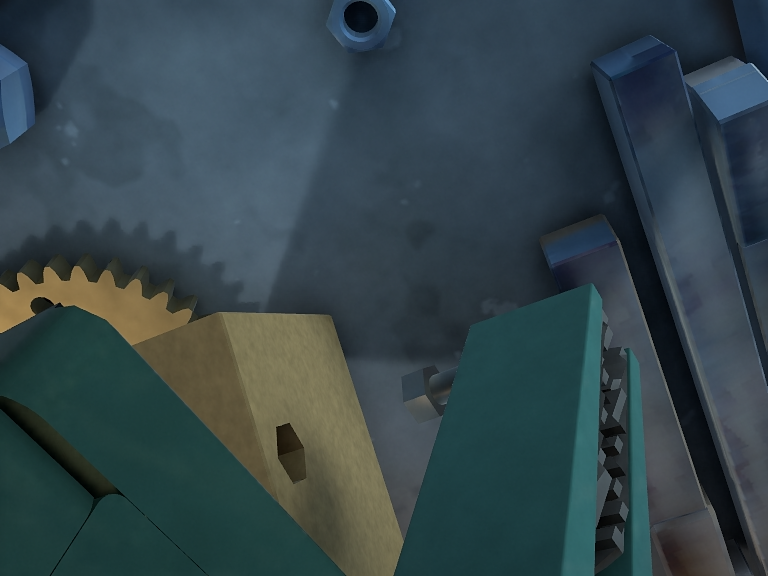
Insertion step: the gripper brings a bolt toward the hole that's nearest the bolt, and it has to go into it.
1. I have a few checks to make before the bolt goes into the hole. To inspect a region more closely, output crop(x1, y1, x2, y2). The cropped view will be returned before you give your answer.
crop(210, 276, 510, 576)
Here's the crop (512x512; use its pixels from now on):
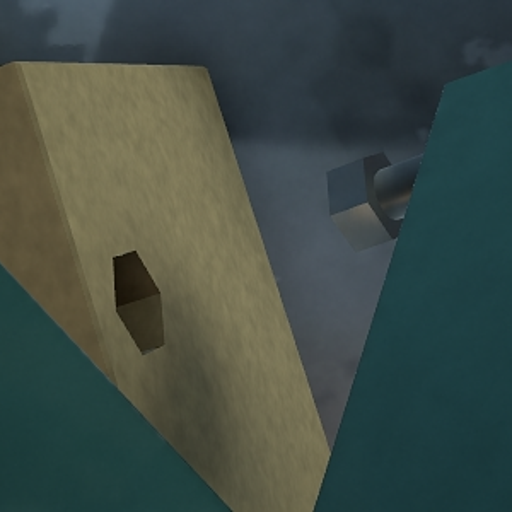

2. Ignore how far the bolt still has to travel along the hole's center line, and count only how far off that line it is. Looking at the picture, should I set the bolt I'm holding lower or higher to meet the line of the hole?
lower

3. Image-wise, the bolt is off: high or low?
High

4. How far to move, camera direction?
3.5 mm toward the camera.

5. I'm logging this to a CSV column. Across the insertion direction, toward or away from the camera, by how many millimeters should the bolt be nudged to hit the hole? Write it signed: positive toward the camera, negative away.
3.5

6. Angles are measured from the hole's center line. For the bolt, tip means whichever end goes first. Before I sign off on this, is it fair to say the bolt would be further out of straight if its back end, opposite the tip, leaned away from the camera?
No

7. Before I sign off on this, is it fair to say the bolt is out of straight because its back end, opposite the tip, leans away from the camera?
No

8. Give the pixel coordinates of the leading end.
(351, 208)

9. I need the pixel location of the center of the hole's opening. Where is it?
(139, 301)

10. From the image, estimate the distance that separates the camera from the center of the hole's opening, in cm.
16.3 cm

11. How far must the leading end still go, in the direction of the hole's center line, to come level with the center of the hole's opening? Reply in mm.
27.4 mm

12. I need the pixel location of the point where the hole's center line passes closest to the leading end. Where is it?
(350, 232)

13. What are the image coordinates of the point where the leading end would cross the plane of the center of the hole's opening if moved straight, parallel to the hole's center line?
(144, 276)
